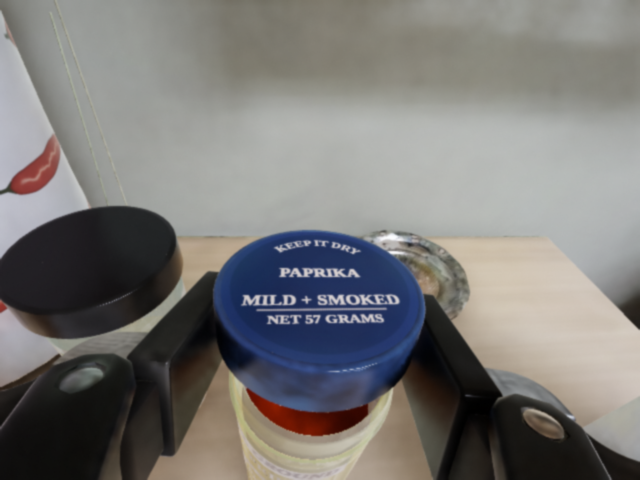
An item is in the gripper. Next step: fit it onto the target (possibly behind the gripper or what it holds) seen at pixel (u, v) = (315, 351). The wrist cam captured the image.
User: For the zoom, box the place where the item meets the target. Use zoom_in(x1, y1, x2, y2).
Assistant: zoom_in(130, 150, 460, 480)
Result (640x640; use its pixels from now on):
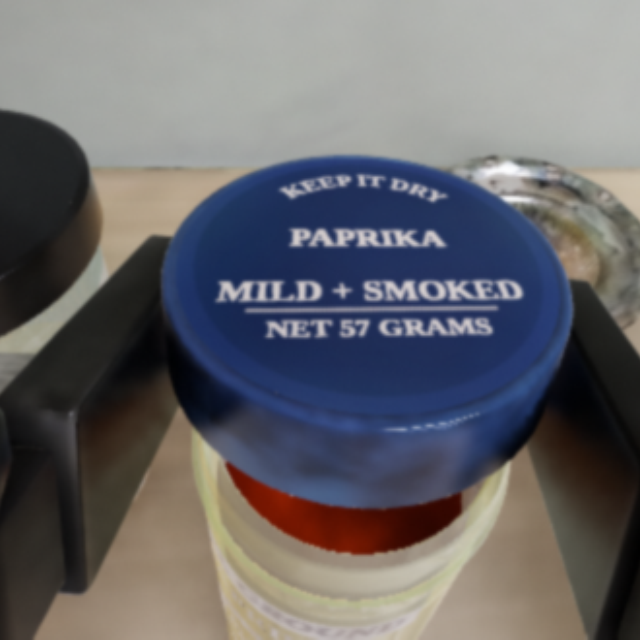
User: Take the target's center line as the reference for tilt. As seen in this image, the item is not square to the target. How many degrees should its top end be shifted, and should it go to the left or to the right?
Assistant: 2 degrees, to the right
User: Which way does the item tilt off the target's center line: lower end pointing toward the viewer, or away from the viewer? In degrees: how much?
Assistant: Toward, 9 degrees
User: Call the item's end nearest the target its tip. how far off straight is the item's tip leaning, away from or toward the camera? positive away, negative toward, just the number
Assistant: -9°
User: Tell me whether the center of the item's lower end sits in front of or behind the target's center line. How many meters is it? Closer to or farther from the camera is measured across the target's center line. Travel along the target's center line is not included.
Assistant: Behind, 0.0032 m
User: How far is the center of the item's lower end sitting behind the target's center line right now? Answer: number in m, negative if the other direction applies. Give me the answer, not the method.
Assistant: 0.0032
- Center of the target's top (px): x=359, y=391
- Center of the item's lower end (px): x=362, y=325
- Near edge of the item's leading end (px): x=328, y=507
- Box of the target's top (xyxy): [194, 268, 515, 571]
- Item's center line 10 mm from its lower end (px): x=368, y=269
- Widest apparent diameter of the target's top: 322 px
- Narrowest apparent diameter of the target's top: 299 px
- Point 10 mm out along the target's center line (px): x=366, y=353
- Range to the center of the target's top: 9.4 cm
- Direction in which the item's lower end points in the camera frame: [-0.08, 0.85, 0.53]
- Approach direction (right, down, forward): [-0.10, 0.75, 0.66]
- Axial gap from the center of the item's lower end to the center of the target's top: 0.0116 m
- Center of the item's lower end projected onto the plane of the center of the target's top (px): x=355, y=370
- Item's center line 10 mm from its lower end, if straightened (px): x=369, y=278
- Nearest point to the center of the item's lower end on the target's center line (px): x=367, y=346
